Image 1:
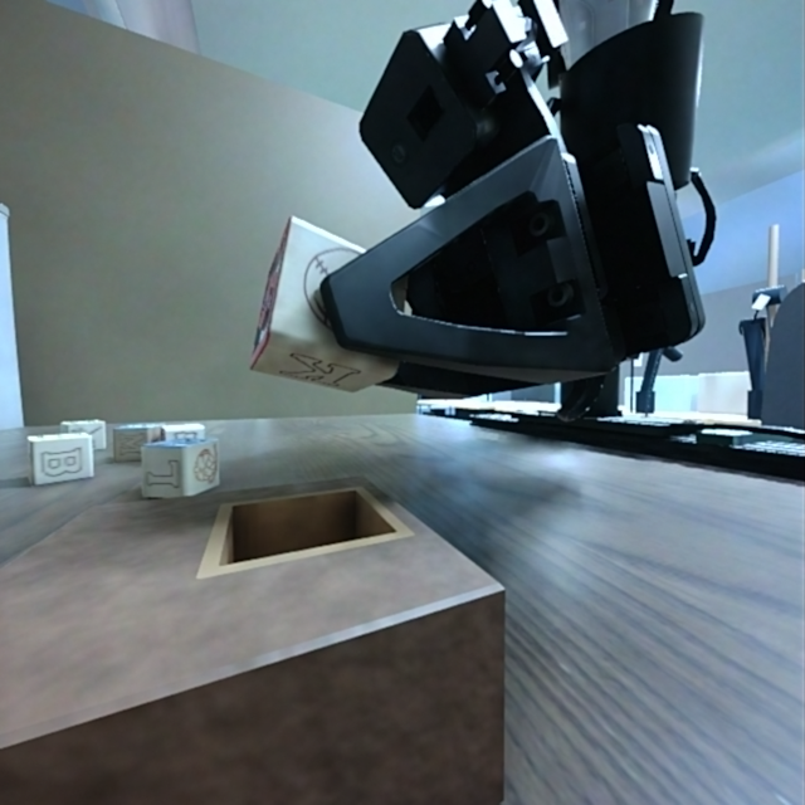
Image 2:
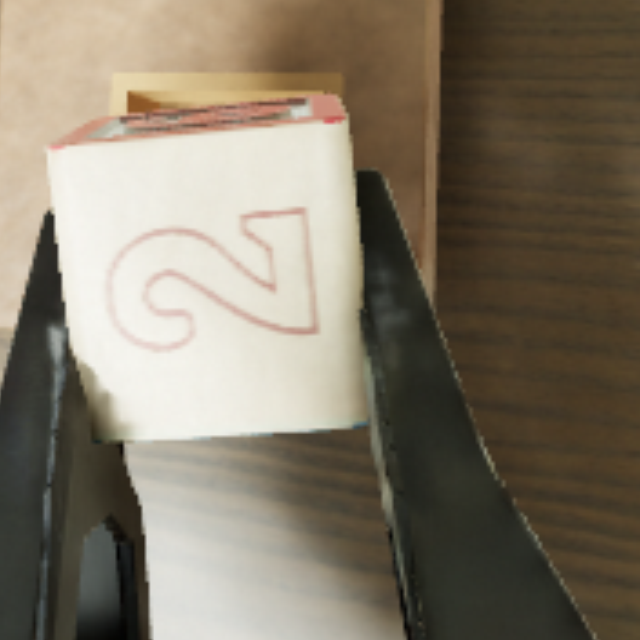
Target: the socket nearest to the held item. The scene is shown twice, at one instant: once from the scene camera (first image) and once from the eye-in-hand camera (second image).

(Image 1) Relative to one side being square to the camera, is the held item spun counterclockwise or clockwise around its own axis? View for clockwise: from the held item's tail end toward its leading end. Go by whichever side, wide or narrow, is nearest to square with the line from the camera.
counterclockwise
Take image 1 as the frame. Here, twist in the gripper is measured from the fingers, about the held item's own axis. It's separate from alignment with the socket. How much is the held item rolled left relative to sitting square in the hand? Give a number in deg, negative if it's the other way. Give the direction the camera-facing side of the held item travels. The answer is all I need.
2
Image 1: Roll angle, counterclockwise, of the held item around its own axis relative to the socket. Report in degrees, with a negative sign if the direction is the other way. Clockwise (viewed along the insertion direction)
7
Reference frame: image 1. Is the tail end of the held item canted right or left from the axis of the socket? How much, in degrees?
9 deg right
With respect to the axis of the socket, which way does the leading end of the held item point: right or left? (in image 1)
left
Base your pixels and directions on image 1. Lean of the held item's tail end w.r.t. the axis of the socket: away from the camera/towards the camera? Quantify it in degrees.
12 deg away
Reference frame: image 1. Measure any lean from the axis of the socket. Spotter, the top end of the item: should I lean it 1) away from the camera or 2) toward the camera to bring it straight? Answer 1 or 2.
2
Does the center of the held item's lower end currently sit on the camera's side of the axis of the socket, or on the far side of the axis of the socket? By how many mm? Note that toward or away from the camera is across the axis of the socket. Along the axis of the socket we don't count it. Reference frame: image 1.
9.8 mm to the far side
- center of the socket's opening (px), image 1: (306, 517)
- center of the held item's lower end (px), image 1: (318, 374)
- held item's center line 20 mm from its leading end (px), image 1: (329, 302)
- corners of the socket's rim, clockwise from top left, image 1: (232, 505), (355, 490), (397, 532), (218, 566)
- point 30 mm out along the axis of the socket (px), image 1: (304, 385)
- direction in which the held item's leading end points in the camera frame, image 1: [-0.10, 0.97, -0.21]
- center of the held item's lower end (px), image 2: (226, 226)
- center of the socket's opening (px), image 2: (219, 193)
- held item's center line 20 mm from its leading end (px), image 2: (215, 263)
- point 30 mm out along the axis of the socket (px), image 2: (164, 186)
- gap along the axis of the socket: 33.2 mm
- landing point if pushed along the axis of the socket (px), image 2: (277, 227)
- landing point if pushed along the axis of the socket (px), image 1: (320, 502)
